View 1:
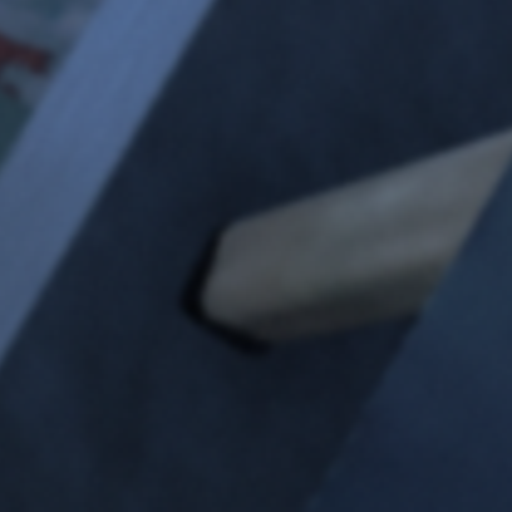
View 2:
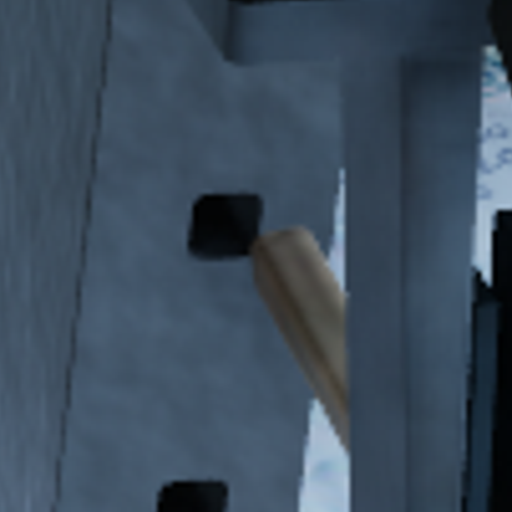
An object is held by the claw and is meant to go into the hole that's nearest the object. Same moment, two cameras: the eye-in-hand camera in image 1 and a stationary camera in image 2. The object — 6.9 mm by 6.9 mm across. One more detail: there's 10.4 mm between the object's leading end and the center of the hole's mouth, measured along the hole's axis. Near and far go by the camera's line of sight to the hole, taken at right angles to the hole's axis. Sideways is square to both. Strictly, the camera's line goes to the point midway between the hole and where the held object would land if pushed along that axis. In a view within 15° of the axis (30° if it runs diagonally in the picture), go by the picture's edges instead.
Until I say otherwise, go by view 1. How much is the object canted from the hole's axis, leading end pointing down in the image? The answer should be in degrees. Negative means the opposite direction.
-1
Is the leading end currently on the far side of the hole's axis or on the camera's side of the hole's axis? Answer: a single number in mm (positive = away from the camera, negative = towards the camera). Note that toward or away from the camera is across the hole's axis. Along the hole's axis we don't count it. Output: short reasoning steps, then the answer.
View 1: leading end at (247, 286), hole at (243, 290)
View 2: leading end at (277, 249), hole at (225, 226)
Let g be the gap along the axis, d the offset away from view 1's camera, and s the offset downward in view 1
s ≈ -0.2 mm
In view 1 it looks 0.3 mm out along the axis: 0.35 g + 0.94 d = 0.3
In view 2 it looks 5.0 mm out along the axis: 0.54 g + 0.23 d - 0.81 s = 5.0
Solving: g = 10.5 mm, d = -3.6 mm
Answer: -3.6
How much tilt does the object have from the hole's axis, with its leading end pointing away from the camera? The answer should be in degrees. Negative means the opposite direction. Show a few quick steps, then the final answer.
Leading end at (247, 286)
30 mm back along its center line: (438, 234)
If it were straight, that would be at (428, 228)
The difference has a component of 7.3 px away from the camera
At about 16.22 px/mm, that's 7.3 / 16.22 = 0.5 mm
Its back end leans asin(0.5 / 30) = 1° that way, so its leading end points towards the camera
Answer: -1
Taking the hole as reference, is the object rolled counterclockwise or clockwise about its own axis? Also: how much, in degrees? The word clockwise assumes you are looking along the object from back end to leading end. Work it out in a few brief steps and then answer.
Across its leading end, its midline runs from (233, 330) to (261, 242)
Matched to the hole, that would run from (224, 326) to (269, 246)
So it's rolled about 12° counterclockwise
Answer: 12 degrees counterclockwise
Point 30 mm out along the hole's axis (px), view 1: (410, 237)
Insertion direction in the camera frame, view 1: [-0.39, 0.13, 0.91]
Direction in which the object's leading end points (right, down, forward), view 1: [-0.41, 0.12, 0.91]
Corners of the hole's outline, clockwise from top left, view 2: (193, 194), (264, 191), (256, 257), (185, 260)
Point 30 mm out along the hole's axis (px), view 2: (305, 362)
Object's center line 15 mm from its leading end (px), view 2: (315, 318)
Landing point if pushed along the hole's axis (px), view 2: (250, 203)
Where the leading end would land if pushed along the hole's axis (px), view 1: (197, 302)
